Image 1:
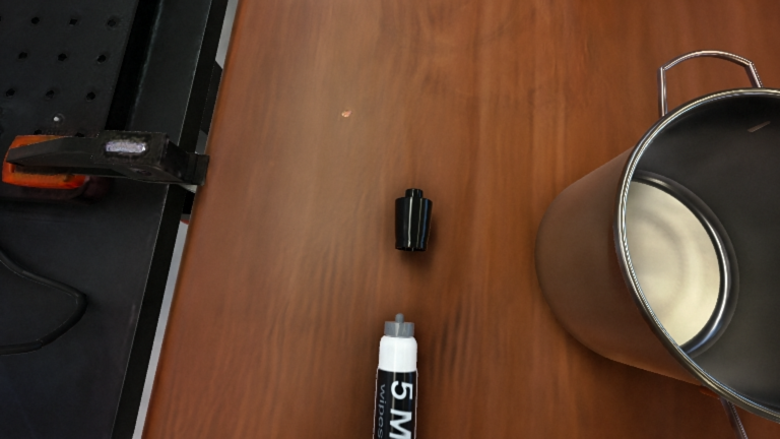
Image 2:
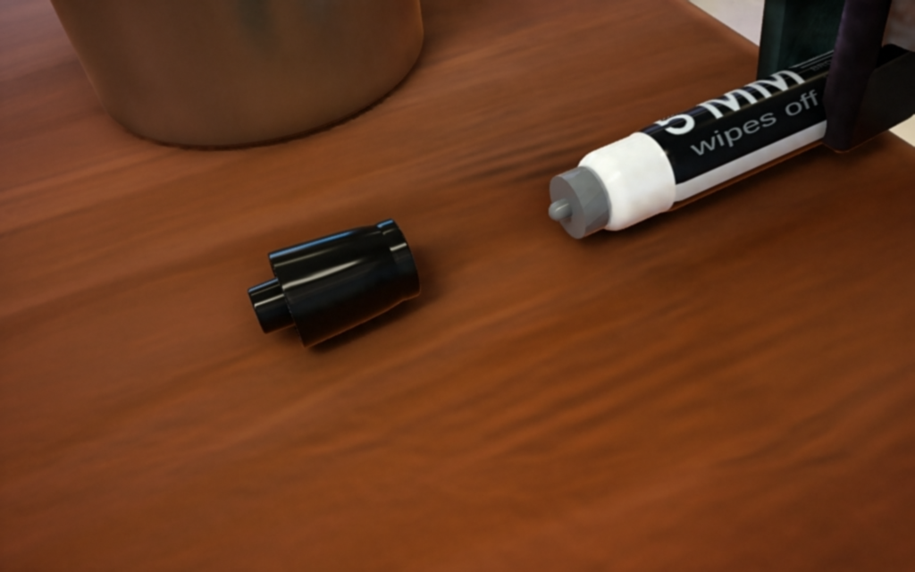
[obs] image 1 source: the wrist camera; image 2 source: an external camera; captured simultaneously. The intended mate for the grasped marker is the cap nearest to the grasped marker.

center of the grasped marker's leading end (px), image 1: [399, 313]
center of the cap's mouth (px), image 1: [410, 249]
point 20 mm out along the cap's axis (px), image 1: [408, 293]
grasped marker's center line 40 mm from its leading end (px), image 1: [395, 411]
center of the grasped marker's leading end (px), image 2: [549, 215]
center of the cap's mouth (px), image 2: [404, 256]
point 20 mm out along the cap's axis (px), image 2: [500, 220]
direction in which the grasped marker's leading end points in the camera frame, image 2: [-0.89, 0.39, -0.23]
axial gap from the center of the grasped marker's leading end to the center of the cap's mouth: 29.1 mm
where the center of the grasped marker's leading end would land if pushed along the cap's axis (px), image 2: [411, 267]
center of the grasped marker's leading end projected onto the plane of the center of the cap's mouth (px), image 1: [404, 249]
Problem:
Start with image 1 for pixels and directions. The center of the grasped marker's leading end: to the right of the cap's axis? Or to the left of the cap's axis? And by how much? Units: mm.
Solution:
left, 3.2 mm
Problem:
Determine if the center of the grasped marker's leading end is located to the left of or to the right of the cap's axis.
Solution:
left
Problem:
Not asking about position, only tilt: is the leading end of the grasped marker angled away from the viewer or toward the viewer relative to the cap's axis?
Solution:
away
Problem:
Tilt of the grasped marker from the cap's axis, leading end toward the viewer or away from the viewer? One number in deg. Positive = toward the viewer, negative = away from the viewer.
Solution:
-2.2
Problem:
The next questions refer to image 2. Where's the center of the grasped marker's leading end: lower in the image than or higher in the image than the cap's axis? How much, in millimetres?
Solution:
lower, 2.3 mm
